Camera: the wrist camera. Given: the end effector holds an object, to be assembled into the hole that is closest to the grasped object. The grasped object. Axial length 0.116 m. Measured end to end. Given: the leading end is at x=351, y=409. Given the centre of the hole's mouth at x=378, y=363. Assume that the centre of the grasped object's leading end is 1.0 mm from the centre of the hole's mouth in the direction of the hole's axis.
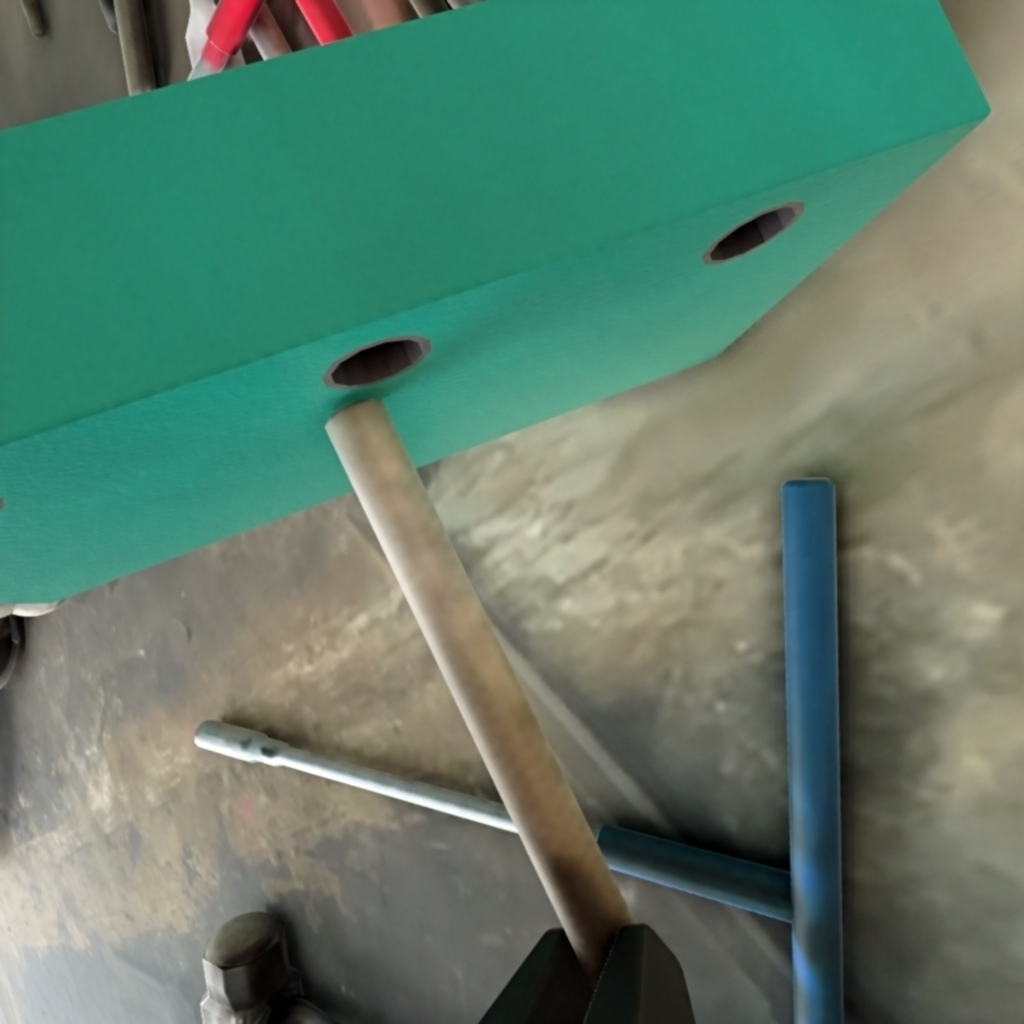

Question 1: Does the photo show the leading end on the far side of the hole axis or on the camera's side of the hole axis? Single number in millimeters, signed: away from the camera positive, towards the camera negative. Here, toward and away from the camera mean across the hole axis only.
12.8
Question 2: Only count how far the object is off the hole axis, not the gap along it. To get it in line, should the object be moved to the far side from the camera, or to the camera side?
To the camera side, 12.8 mm.
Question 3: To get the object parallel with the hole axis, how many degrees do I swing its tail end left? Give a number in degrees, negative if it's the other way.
4
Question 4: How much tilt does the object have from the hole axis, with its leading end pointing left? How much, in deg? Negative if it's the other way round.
4
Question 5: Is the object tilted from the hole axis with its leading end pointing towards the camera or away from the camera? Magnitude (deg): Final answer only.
0°
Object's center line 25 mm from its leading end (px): x=420, y=551
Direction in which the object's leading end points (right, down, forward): [-0.44, -0.89, 0.07]
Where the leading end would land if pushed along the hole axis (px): x=349, y=403
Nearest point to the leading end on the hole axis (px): x=380, y=370
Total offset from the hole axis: 14.2 mm
